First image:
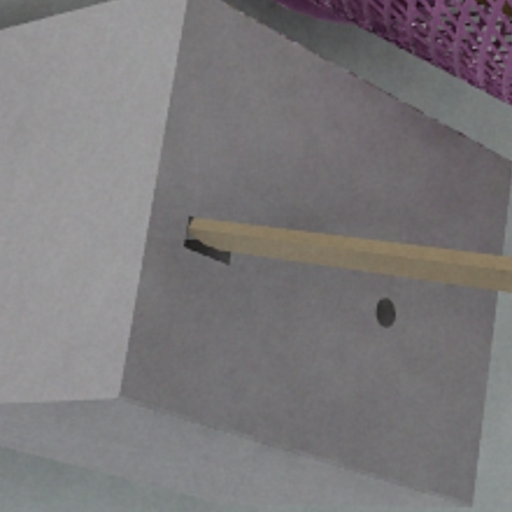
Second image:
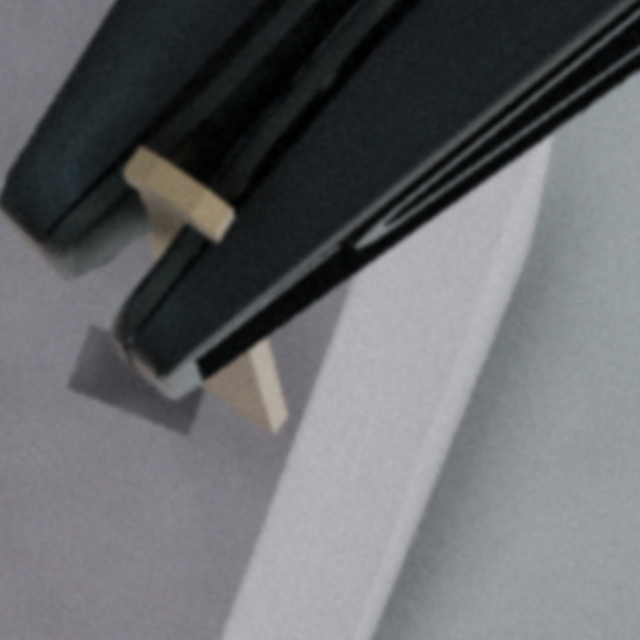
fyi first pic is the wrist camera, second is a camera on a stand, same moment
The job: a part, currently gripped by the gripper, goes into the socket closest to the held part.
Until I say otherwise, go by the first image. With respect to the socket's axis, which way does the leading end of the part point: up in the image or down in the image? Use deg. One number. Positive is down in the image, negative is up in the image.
-9

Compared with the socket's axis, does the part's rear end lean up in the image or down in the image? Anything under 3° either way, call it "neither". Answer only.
Down

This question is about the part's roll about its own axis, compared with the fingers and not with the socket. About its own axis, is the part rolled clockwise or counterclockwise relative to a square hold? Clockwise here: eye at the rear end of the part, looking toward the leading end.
Counterclockwise

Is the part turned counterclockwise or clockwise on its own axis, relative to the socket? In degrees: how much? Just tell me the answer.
Clockwise, 13°

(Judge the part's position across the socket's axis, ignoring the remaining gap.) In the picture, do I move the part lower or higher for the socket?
Move it lower in the picture.

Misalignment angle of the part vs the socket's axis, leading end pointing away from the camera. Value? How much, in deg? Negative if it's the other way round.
+10

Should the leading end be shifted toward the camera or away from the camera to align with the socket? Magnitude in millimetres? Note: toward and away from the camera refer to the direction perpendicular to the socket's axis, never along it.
Away, 7 mm

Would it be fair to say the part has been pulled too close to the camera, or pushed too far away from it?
pulled
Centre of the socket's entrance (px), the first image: (209, 240)
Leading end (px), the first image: (198, 232)
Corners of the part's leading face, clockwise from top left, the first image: (185, 216), (216, 238), (210, 248), (180, 227)
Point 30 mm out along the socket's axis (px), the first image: (411, 215)
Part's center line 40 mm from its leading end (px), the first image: (446, 266)
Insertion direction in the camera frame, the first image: [-0.77, 0.06, 0.64]
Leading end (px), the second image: (245, 402)
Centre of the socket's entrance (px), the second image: (139, 379)
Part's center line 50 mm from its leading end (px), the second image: (217, 316)
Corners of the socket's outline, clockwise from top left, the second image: (90, 323), (211, 371), (188, 436), (66, 388)
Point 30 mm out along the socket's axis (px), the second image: (20, 420)
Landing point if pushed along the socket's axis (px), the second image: (265, 395)
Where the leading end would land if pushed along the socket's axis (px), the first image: (163, 237)

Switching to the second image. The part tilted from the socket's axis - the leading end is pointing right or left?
Left
